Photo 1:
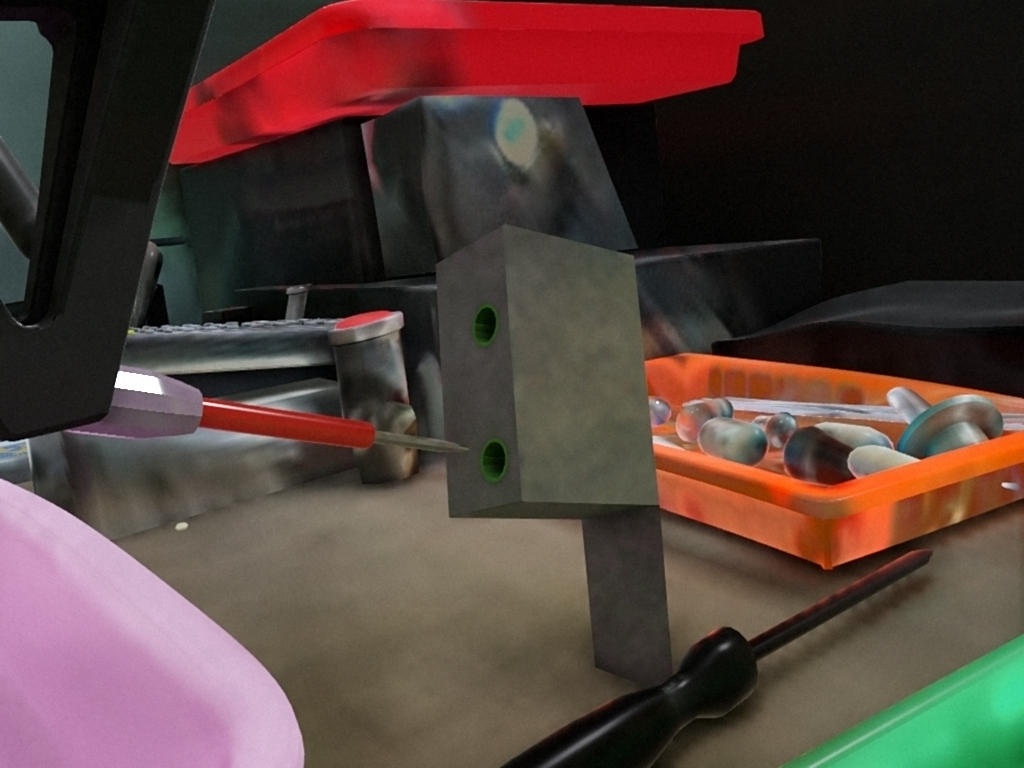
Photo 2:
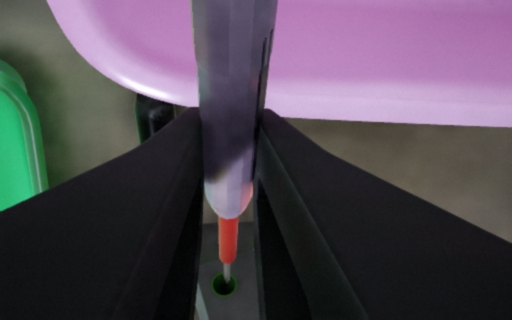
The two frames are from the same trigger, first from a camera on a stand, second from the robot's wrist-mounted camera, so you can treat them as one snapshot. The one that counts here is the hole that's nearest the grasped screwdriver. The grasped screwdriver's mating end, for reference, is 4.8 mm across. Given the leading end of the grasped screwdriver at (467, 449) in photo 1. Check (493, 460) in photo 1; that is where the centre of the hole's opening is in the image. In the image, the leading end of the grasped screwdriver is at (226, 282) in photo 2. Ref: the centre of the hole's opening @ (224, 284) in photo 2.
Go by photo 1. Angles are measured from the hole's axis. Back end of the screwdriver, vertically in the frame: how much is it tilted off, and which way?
3°, up
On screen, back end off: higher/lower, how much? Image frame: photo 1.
Higher, 3°
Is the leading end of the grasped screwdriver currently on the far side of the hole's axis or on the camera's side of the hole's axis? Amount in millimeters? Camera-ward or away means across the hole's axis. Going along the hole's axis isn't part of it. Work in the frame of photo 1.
far side, 0.6 mm
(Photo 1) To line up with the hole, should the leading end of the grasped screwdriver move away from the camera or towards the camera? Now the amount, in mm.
towards, 0.6 mm
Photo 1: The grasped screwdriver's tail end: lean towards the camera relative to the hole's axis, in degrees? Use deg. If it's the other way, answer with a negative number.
1
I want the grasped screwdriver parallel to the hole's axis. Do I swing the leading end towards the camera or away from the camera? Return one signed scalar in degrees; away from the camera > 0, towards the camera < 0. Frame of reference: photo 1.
-1
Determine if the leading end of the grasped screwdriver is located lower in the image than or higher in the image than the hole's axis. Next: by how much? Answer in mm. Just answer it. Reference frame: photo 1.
higher, 1.7 mm
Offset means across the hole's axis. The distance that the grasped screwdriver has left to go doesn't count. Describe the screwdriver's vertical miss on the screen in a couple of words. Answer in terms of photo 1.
Too far up
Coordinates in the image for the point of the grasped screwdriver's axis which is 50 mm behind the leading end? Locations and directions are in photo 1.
(218, 415)
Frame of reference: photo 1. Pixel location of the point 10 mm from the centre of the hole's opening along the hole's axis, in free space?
(451, 457)
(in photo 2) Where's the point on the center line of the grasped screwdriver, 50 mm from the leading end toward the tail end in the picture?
(228, 212)
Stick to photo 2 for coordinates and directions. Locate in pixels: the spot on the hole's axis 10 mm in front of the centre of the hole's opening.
(224, 272)
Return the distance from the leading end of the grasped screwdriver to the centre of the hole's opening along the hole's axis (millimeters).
6.1 mm
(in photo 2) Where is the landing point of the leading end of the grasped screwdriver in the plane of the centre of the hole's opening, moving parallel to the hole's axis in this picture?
(226, 289)
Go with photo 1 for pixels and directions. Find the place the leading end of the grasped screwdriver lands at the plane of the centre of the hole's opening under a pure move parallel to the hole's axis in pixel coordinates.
(492, 451)
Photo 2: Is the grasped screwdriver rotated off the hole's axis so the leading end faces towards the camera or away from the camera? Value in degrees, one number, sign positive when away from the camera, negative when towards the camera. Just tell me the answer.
3
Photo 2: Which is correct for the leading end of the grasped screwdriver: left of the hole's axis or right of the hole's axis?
right
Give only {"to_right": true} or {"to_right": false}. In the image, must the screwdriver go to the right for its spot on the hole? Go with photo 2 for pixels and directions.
{"to_right": false}
